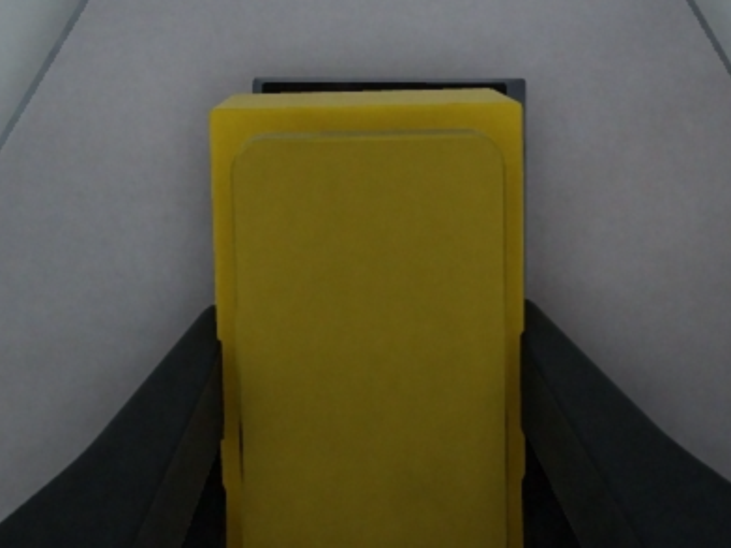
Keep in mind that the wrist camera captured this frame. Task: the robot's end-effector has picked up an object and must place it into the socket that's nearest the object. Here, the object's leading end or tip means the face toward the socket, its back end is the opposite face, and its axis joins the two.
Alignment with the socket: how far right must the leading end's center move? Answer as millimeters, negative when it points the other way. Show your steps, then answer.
Leading end at (368, 347), socket at (389, 340)
Gap along the axis ≈ 4.4 mm
Pushed straight in, it lands at (367, 339)
Its miss has a component of 22.0 px left
Scale that way ≈ 7.79 px/mm
Offset = 22.0 / 7.79 = 2.8 mm
Final answer: 2.8
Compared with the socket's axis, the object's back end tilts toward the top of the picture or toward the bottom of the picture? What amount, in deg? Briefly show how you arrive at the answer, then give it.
Leading end at (368, 347)
20 mm back along its center line: (372, 415)
If it were straight, that would be at (373, 394)
The difference has a component of 21.4 px toward the bottom of the picture
At about 9.83 px/mm, that's 21.4 / 9.83 = 2.2 mm
Its back end leans asin(2.2 / 20) = 6° that way, so its leading end points toward the top of the picture
Final answer: Down, 6 deg
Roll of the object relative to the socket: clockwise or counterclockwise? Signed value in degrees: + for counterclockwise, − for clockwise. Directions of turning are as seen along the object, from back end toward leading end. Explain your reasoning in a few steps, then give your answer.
Across its leading end, its midline runs from (240, 351) to (496, 344)
Matched to the socket, that would run from (240, 347) to (496, 347)
So it's rolled about 1° counterclockwise
Final answer: 1
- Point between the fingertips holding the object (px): (369, 342)
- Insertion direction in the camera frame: [-0.01, 0.02, 1.00]
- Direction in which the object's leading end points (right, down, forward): [-0.01, -0.09, 1.00]
